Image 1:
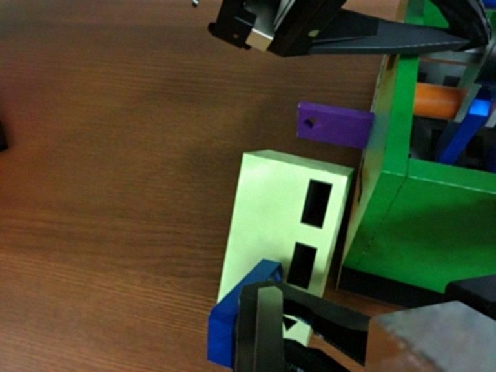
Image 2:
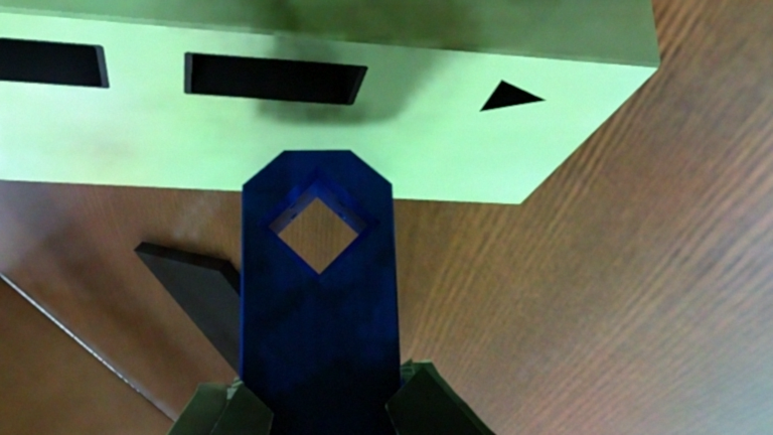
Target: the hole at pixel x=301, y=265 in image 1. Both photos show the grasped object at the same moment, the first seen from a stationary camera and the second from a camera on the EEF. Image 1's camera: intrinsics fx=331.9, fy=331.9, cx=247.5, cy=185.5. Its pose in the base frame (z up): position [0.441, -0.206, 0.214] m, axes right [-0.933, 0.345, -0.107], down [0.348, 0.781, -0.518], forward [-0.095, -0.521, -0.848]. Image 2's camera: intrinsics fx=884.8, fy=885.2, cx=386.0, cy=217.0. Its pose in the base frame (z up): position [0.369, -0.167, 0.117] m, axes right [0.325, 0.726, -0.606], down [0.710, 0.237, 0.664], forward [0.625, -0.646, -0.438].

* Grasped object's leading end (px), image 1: [273, 276]
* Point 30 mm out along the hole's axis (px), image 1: [283, 295]
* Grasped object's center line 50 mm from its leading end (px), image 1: [221, 340]
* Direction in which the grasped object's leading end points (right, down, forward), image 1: [0.38, -0.14, 0.91]
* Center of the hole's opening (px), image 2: [274, 80]
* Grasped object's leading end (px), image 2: [316, 161]
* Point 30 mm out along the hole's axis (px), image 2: [271, 336]
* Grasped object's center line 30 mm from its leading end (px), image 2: [321, 404]
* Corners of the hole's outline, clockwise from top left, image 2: [191, 53], [361, 67], [346, 103], [190, 92]
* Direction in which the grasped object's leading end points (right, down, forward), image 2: [-0.04, -0.95, 0.31]
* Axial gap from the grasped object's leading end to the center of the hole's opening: 5.5 mm
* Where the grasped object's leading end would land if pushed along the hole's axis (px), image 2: [316, 121]
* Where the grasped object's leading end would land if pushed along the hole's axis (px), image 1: [277, 271]

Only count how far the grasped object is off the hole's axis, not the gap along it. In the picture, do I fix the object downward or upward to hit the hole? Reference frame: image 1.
Fix it upward in the picture.

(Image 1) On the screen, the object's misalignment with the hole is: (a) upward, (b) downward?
(b) downward

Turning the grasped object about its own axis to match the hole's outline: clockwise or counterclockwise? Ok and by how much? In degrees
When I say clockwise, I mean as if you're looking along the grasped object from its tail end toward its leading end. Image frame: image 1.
Clockwise, 7.6 degrees

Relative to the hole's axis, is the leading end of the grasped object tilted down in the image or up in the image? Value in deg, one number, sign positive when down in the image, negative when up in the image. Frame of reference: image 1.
-0.4

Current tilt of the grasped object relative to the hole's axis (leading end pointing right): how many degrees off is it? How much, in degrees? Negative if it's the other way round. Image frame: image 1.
1.4
